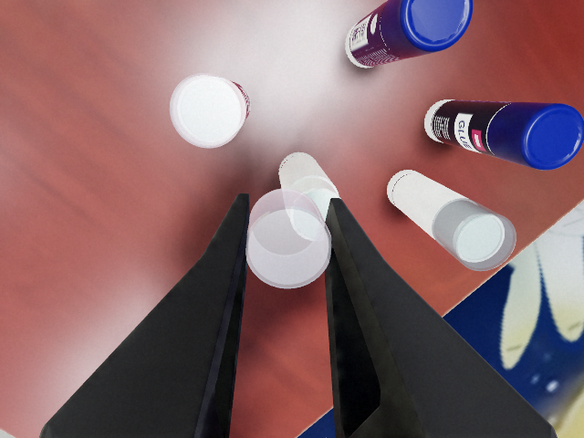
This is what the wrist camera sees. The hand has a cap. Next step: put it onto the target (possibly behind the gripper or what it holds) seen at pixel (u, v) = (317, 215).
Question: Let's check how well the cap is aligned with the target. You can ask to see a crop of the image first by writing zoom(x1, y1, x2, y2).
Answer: zoom(180, 110, 410, 340)
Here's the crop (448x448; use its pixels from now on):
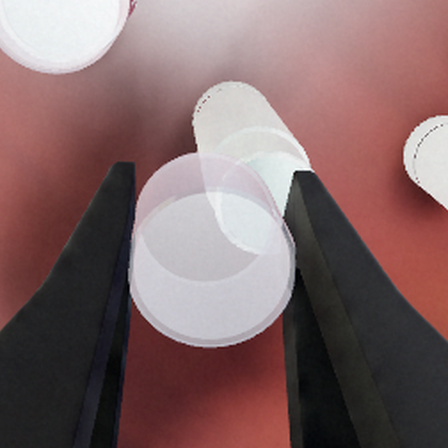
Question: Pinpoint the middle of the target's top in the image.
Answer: (269, 204)
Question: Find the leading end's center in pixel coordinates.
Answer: (205, 221)
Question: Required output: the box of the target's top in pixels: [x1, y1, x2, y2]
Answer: [214, 151, 323, 255]
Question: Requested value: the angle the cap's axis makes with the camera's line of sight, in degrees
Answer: 17.3
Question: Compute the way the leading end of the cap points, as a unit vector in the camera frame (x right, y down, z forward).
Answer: [-0.06, -0.28, 0.96]
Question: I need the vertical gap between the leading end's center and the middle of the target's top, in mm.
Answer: 19.6
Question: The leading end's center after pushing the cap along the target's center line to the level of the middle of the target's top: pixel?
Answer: (200, 189)
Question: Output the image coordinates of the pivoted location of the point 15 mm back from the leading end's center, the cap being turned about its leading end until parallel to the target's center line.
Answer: (210, 251)
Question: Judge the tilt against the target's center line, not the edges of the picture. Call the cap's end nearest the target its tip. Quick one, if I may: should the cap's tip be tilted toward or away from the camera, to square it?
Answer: Toward
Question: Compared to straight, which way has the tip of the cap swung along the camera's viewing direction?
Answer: Away from the camera
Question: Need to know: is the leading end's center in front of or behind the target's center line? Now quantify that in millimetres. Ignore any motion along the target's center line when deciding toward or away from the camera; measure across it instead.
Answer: 7.3 mm in front
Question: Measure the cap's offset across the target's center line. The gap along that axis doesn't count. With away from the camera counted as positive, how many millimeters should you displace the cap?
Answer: 7.3 mm
